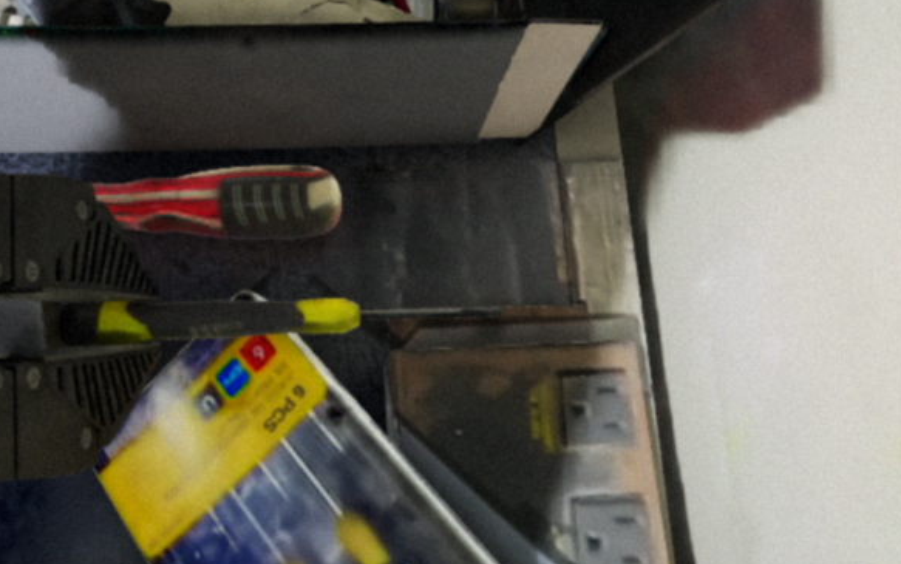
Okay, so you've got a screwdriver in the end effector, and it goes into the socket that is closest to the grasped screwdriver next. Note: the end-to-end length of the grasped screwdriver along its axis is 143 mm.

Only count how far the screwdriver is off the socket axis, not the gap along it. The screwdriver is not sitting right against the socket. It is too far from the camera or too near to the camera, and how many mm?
Too near to the camera, by 2.7 mm.
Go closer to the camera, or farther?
Farther.
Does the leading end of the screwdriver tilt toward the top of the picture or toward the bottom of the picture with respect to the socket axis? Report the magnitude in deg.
1 deg up
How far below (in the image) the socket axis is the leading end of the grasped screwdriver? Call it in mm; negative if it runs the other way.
0.2
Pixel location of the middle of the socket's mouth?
(69, 323)
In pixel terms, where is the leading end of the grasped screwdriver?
(67, 324)
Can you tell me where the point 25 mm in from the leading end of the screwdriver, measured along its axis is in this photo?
(145, 322)
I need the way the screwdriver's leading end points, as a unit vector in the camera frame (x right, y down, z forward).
[-1.00, 0.03, -0.05]
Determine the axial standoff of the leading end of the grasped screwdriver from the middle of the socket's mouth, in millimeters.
0.6
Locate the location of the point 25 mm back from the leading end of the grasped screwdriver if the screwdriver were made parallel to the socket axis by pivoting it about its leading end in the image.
(145, 321)
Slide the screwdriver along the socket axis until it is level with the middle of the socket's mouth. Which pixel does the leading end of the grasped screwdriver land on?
(65, 324)
